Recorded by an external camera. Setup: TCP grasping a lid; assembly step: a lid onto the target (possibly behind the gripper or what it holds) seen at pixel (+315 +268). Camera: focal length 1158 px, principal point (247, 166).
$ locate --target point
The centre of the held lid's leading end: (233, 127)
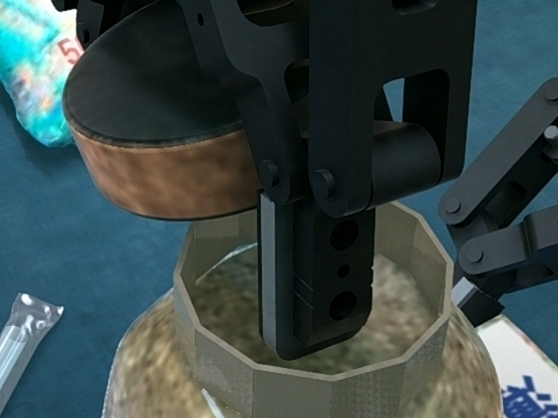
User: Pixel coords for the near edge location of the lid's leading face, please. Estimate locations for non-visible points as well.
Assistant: (220, 221)
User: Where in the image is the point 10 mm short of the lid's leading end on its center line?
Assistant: (220, 90)
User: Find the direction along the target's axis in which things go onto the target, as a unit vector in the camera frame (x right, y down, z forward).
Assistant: [-0.02, 0.75, 0.66]
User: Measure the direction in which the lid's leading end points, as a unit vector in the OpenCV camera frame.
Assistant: [0.27, 0.78, 0.56]
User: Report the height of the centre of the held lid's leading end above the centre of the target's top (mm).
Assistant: 14 mm
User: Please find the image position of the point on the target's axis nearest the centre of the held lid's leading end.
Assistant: (318, 221)
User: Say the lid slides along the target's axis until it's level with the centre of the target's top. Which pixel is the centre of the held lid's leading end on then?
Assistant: (232, 173)
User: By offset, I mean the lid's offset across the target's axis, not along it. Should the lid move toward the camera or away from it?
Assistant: toward
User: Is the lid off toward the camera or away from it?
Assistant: away
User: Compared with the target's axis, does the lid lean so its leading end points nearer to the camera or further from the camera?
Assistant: nearer
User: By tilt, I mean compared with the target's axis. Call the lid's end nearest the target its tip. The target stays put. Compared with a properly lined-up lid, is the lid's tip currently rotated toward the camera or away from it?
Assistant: The tip is rotated 5° toward the camera.
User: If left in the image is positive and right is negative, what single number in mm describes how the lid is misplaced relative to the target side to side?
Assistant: +19 mm
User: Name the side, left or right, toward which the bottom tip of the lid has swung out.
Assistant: right
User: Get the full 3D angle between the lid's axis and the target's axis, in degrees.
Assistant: 18 deg
